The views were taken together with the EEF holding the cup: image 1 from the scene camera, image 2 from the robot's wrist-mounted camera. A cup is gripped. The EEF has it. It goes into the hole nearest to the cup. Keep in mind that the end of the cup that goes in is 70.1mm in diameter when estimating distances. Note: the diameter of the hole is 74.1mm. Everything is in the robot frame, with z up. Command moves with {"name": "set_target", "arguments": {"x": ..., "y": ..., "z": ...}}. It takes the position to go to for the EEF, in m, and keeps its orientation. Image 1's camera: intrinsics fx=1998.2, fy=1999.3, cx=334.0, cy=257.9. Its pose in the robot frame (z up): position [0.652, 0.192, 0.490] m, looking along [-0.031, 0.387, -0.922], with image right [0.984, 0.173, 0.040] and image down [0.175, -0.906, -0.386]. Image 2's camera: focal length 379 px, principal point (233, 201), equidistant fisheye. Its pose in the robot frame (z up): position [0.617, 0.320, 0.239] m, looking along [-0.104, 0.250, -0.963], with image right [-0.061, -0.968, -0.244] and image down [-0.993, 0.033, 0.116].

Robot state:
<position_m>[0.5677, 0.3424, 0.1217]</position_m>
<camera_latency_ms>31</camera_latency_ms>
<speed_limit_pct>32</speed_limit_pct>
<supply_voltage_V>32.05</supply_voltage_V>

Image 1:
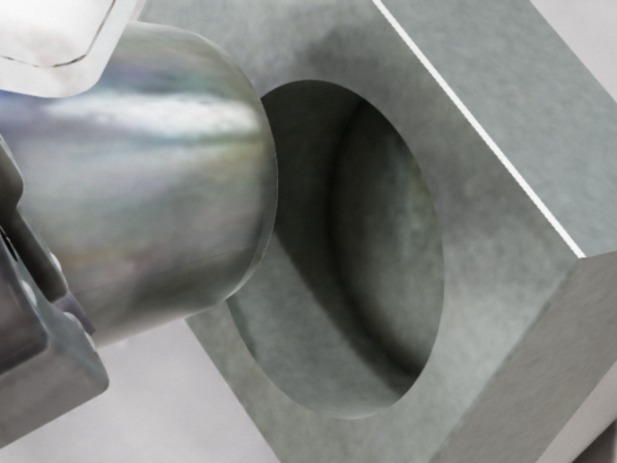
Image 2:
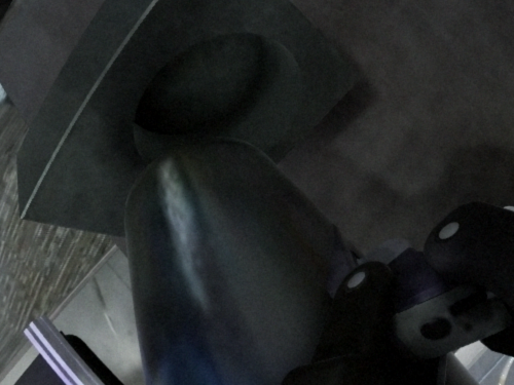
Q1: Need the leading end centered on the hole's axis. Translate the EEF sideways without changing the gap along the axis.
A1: {"name": "set_target", "arguments": {"x": 0.5847, "y": 0.3220, "z": 0.1236}}
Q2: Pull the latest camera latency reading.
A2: 31 ms
